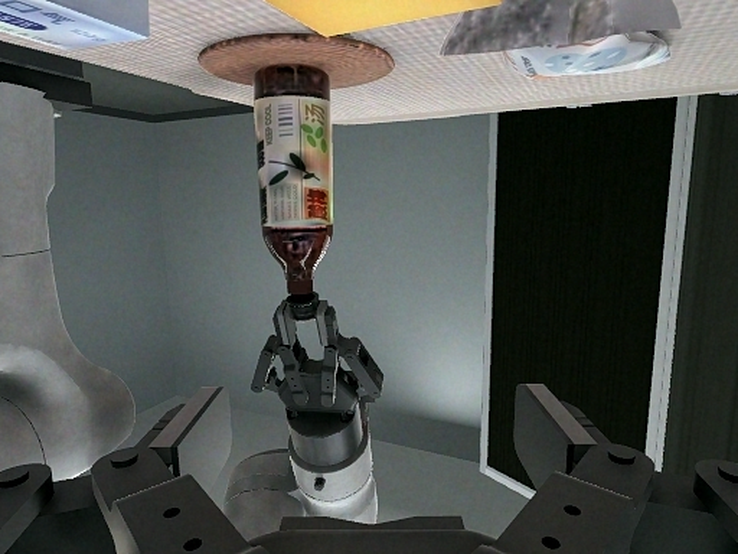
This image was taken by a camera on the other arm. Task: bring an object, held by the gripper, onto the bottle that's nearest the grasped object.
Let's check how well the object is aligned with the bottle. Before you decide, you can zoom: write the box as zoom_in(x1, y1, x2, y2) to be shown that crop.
zoom_in(230, 220, 380, 370)
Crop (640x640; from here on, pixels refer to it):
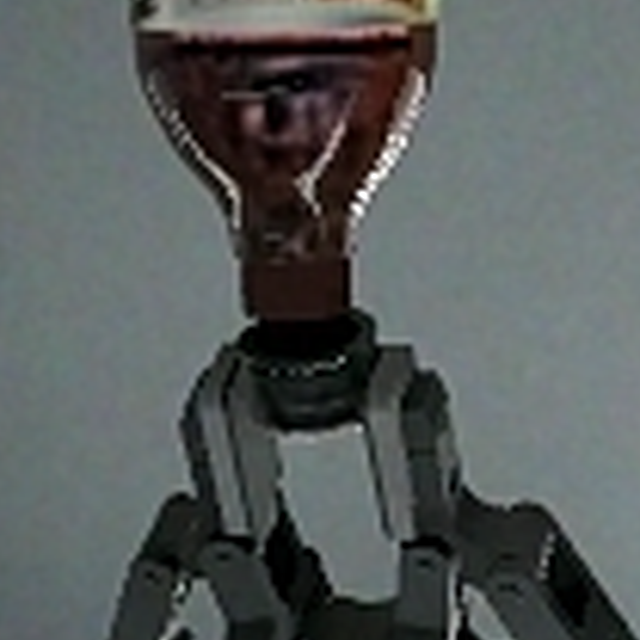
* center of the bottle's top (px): (296, 310)
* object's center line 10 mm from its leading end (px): (313, 377)
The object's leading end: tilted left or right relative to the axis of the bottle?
left
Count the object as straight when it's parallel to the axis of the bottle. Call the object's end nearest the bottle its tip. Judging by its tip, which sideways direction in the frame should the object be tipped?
Right
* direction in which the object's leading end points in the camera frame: [-0.07, -0.92, -0.38]
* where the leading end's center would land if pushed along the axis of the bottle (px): (306, 312)
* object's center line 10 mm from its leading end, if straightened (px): (308, 381)
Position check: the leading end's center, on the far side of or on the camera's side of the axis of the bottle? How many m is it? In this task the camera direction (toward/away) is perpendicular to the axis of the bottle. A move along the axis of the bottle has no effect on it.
Can't tell exactly from this view: probably between 0.0240 m to the camera's side and 0.0030 m to the far side. A closer look or another angle would help.
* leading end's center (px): (307, 334)
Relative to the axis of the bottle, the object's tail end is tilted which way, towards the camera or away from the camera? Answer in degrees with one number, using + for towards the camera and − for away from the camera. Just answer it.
-12
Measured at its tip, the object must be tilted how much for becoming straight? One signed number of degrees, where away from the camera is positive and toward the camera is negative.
+12°
